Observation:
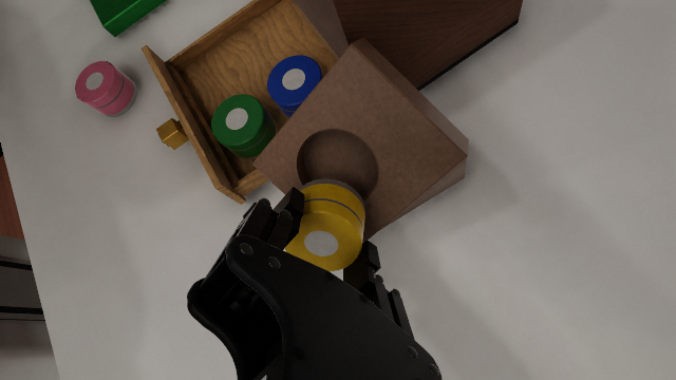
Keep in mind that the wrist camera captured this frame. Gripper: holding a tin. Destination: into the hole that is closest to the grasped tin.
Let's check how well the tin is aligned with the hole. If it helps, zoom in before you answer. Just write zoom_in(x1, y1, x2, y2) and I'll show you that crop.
zoom_in(270, 90, 480, 300)
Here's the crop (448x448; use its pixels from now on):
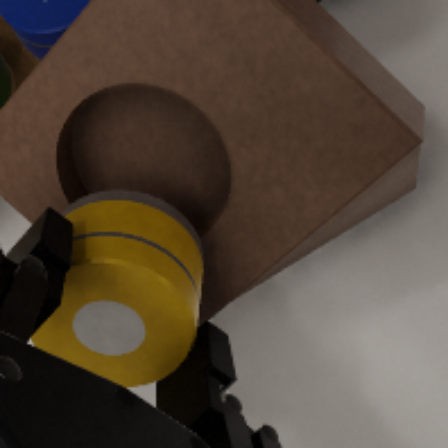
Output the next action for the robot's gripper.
Swing the tin's rear end 9° left and 9° up in the image, pivoting on its leading end. Shift the tin 18.6 mm up in the image. Then push it straight in.
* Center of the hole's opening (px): (141, 170)
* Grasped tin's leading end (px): (125, 253)
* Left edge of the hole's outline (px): (56, 161)
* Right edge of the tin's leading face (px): (203, 256)
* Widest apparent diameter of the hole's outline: 182 px
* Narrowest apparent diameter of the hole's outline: 160 px
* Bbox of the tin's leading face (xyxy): [49, 189, 203, 312]
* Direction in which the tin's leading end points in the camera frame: [0.12, -0.57, 0.81]
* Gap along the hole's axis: 8.3 mm
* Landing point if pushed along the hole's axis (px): (135, 238)
